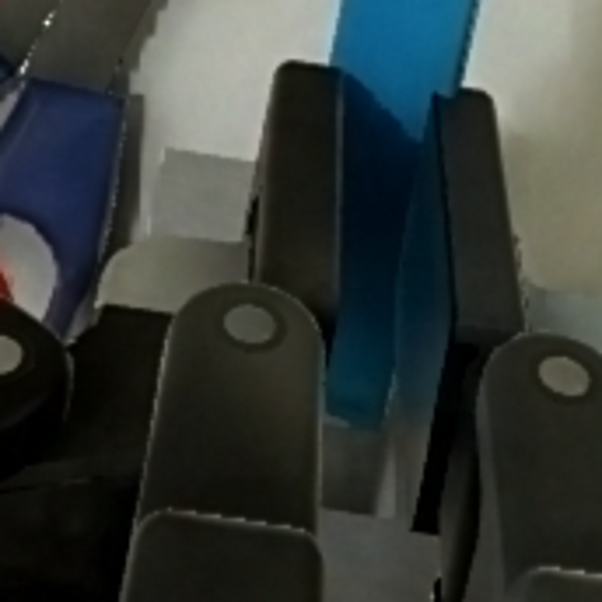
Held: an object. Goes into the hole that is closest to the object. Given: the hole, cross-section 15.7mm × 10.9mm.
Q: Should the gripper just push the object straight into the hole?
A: Not yet. Swing the object's tail end 4° closer to the camera, pivoting on its leading end. Turn it 14° counterclockwise, as seen from its tail end. Move the object 0.9 mm right and 3.5 mm closer to the camera. Then guide it straight in.
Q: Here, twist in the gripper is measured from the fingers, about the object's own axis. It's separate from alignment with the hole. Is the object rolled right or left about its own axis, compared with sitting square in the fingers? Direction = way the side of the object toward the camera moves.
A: Left
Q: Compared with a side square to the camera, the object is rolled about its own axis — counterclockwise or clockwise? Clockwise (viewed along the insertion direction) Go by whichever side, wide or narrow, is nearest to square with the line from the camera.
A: Clockwise
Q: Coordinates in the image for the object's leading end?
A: x=329, y=389
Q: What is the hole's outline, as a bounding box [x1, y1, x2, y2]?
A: [245, 413, 395, 519]
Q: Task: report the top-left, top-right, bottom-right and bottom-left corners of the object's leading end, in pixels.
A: x=282, y=345, x=396, y=384, x=380, y=436, x=260, y=395
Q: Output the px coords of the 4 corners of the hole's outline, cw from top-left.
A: x=252, y=413, x=393, y=434, x=395, y=519, x=245, y=497
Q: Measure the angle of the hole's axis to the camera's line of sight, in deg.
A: 44
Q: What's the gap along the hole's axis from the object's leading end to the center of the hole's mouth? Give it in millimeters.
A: 6.4 mm
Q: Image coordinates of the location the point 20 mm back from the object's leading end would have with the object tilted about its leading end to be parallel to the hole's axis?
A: x=363, y=237
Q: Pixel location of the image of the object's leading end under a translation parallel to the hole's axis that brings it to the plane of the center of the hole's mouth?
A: x=319, y=436
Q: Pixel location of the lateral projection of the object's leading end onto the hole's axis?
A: x=332, y=417
